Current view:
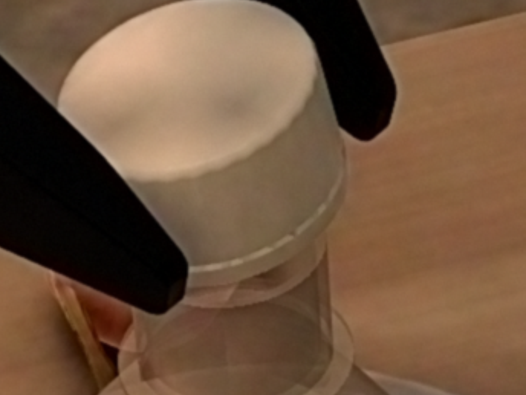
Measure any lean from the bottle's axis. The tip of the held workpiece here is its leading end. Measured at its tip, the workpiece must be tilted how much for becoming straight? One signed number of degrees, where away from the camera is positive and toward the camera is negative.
-3°
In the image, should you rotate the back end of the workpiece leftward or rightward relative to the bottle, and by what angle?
Rightward, 10°
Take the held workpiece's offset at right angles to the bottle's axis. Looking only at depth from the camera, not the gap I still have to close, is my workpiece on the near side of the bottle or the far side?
It's on the far side.
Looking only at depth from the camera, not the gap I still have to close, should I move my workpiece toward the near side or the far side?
Toward the near side.
